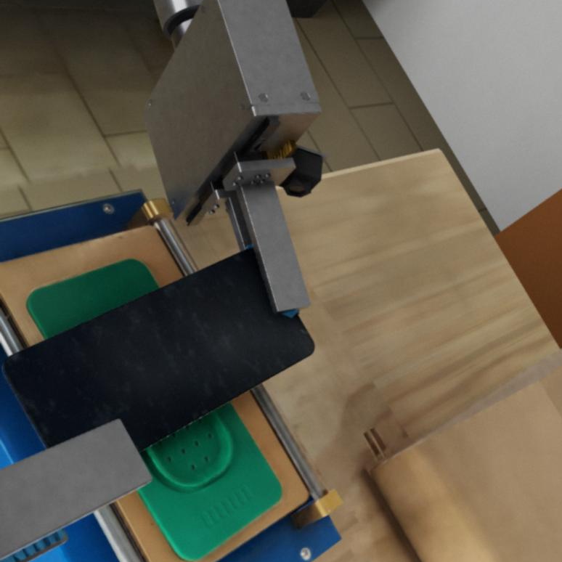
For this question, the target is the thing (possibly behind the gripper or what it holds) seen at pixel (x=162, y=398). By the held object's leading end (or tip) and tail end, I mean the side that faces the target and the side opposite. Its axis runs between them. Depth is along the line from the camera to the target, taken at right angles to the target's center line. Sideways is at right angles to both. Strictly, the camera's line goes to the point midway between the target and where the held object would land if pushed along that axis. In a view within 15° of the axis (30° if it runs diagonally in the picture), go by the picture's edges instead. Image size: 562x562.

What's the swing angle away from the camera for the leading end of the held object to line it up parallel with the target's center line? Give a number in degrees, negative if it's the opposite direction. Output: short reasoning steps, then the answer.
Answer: If it were straight, the held object would be seen about 38° from end-on
It's seen about 24° from end-on
Its tail end leans 38 - 24 = 14° closer to the camera, so its leading end points farther from the camera
Final answer: -14
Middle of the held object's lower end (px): (170, 357)
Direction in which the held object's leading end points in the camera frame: [-0.48, 0.32, 0.82]
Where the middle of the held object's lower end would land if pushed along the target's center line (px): (151, 374)
